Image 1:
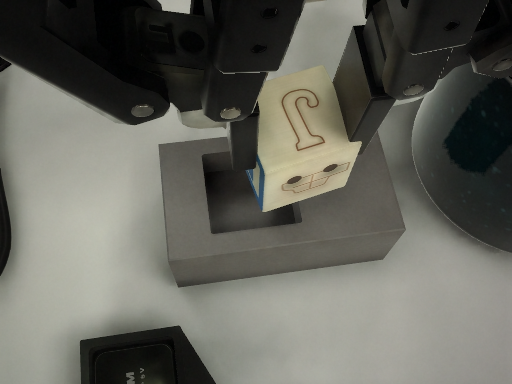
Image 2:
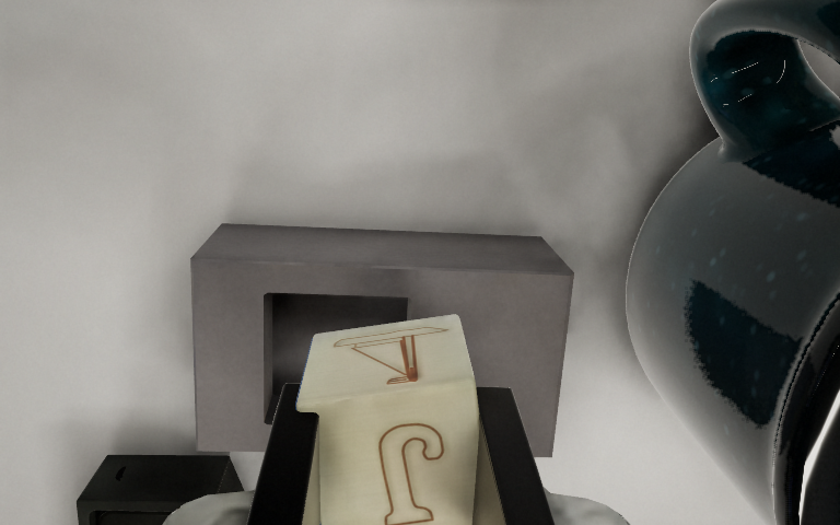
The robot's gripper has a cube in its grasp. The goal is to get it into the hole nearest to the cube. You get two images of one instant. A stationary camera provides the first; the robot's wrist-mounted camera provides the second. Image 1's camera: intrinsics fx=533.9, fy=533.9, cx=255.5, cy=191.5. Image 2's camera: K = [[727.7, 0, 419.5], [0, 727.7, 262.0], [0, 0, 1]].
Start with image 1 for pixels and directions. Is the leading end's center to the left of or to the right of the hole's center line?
right
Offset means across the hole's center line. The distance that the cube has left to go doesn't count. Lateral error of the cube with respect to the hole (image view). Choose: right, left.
Right
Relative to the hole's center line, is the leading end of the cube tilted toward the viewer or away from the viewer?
away
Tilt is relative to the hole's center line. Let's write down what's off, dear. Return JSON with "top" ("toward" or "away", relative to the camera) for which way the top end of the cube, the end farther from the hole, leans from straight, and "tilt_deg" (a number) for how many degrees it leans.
{"top": "toward", "tilt_deg": 2}
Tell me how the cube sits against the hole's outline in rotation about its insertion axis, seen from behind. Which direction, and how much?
Counterclockwise, 11 degrees
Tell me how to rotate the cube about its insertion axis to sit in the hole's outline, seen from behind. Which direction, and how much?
Clockwise, 11 degrees
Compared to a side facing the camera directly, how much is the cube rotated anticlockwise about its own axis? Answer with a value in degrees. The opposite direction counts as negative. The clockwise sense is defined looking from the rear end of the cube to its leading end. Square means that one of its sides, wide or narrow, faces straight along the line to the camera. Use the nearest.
29
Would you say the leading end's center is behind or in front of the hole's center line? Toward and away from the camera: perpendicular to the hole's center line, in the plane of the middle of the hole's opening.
behind
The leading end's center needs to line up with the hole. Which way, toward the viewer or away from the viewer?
toward
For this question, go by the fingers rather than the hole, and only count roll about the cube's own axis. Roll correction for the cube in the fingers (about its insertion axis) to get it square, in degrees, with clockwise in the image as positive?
10°
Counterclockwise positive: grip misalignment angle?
+10°
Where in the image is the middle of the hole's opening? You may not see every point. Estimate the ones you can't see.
x=250, y=187
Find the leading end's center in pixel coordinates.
x=288, y=162
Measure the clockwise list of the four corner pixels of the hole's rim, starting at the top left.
x=201, y=154, x=287, y=144, x=302, y=222, x=211, y=234
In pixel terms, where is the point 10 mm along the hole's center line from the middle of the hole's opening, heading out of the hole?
x=251, y=174
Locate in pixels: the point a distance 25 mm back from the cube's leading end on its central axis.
x=294, y=124
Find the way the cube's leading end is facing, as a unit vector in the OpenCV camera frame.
[-0.01, 0.40, 0.91]
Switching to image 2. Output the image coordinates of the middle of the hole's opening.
x=336, y=362
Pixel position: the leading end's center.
x=395, y=387
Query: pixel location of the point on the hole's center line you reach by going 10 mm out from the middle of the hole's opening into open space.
x=334, y=381
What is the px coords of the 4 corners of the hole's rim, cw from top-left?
x=263, y=292, x=412, y=297, x=404, y=427, x=263, y=424
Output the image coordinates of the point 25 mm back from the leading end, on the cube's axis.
x=397, y=454
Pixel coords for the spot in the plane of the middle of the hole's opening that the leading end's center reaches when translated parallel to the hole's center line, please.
x=394, y=360
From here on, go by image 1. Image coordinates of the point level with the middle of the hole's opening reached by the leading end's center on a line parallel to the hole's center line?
x=285, y=181
